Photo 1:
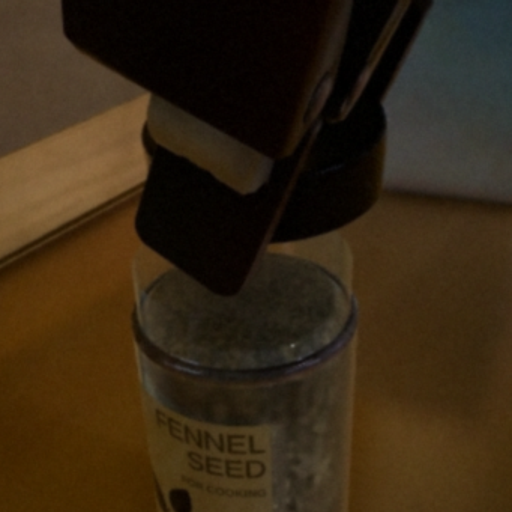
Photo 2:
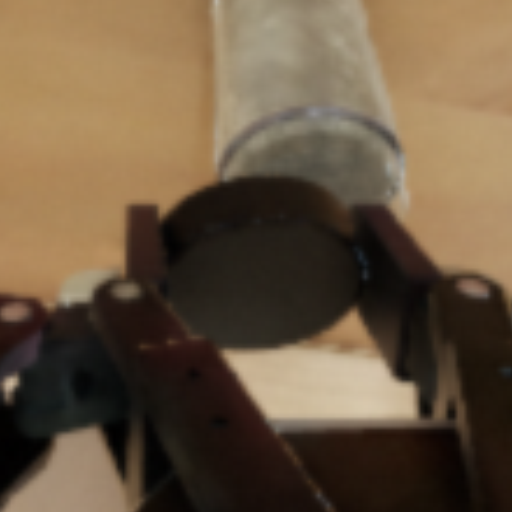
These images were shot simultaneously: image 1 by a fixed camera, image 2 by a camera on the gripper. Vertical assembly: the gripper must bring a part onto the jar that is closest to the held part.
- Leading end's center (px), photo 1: (264, 179)
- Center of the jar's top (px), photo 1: (240, 255)
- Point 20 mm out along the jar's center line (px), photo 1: (235, 151)
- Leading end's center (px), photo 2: (251, 247)
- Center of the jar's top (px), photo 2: (314, 215)
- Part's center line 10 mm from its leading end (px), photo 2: (258, 283)
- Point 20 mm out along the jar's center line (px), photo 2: (324, 288)
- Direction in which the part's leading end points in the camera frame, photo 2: [-0.02, -0.68, 0.73]
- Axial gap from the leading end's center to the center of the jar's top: 8.8 mm
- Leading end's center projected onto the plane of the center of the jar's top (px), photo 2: (249, 217)
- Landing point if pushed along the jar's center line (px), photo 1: (265, 221)

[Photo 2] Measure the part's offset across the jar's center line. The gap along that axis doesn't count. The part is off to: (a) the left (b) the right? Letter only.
a

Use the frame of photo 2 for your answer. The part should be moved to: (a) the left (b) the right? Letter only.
b

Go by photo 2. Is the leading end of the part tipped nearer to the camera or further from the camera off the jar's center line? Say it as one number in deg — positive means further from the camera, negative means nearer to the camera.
1

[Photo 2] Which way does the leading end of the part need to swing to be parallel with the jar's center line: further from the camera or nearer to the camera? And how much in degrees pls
Nearer, 1°

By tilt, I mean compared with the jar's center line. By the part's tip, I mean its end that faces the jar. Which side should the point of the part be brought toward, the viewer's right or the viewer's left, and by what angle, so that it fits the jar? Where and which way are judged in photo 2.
The viewer's right, 6°

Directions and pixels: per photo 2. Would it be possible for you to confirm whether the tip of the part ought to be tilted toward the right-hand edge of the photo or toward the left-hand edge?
It ought to be tilted toward the right-hand edge.
